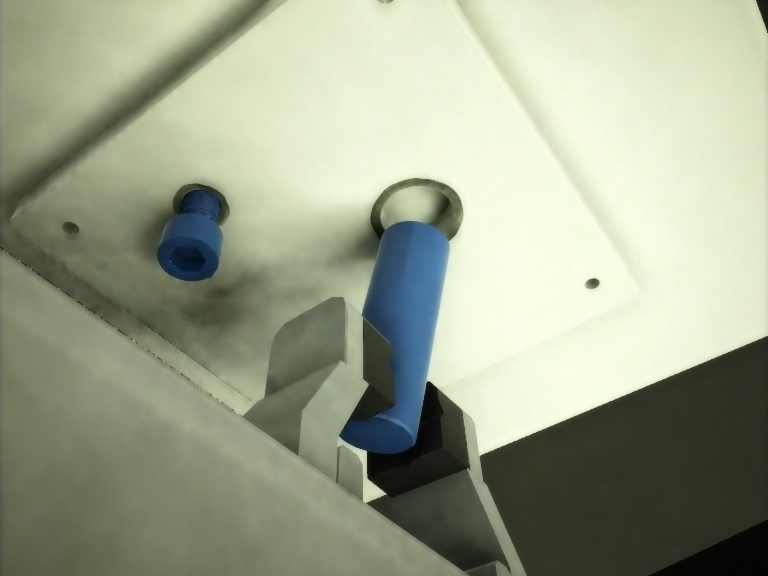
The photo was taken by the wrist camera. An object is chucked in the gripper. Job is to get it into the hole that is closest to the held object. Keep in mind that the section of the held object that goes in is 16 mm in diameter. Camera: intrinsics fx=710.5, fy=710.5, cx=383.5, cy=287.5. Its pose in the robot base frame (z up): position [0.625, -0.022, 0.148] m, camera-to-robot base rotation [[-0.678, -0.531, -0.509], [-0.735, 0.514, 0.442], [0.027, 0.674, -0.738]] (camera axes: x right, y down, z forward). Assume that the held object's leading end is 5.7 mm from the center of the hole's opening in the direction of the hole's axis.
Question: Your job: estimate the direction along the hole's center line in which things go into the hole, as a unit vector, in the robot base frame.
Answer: [0.00, 0.00, -1.00]
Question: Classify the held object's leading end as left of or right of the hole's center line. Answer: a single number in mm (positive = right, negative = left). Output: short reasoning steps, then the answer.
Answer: Leading end at (415, 244), hole at (417, 216)
Gap along the axis ≈ 5.7 mm
Pushed straight in, it lands at (414, 228)
Its miss has a component of 4.0 px left
Scale that way ≈ 4.29 px/mm
Offset = 4.0 / 4.29 = 0.9 mm
Answer: -0.9
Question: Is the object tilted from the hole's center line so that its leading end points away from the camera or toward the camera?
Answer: Toward
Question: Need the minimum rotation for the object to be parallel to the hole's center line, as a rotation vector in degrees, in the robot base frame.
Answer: [15, -1, 0]
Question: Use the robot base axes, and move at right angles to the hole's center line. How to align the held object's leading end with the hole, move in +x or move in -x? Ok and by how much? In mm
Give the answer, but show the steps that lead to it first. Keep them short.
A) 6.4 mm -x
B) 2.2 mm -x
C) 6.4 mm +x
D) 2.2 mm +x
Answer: Move right ≈ 0.9 mm, along [-0.59, -0.80, 0.00]
Move away from the camera ≈ -3.4 mm, along [-0.80, 0.59, 0.00]
x: 0.9 × -0.59 + -3.4 × -0.8 = 2.2 mm
Answer: D
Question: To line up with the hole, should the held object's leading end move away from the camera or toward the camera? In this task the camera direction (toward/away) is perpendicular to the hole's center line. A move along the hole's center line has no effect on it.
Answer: Toward
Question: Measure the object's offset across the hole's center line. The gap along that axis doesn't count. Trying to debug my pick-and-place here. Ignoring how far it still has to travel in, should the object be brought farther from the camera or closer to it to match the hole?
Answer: Closer
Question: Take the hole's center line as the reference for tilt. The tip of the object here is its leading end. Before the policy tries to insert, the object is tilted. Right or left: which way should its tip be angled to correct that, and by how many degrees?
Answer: Left, 13 degrees
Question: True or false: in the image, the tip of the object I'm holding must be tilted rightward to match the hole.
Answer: False
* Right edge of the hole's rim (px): (454, 213)
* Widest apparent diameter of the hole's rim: 74 px
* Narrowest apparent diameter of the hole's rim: 59 px
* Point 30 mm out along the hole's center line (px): (426, 306)
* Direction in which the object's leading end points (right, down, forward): [0.18, -0.77, 0.61]
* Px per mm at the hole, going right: 4.3
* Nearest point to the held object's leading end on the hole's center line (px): (418, 232)
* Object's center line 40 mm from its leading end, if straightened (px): (428, 377)
